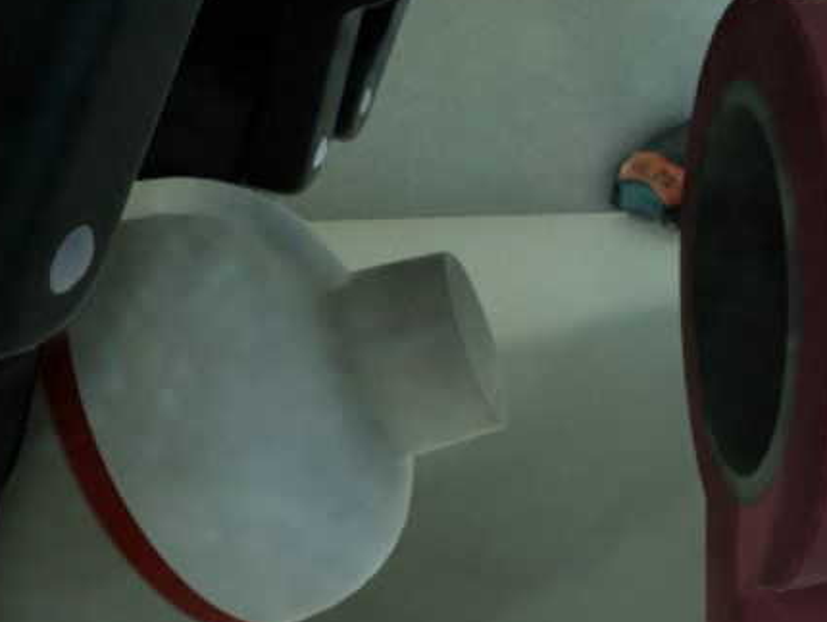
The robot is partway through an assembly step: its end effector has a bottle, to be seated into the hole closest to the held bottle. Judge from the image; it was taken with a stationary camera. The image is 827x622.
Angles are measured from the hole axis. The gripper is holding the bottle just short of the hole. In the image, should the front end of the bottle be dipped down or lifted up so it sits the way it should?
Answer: down

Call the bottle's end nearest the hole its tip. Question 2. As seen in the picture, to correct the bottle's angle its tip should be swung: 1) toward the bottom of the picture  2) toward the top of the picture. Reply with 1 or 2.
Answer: 1

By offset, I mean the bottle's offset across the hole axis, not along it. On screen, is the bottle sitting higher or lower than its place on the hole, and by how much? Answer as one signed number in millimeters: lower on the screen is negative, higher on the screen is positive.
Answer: -4.5 mm

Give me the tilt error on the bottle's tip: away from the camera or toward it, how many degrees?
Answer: Toward the camera, 4.5°
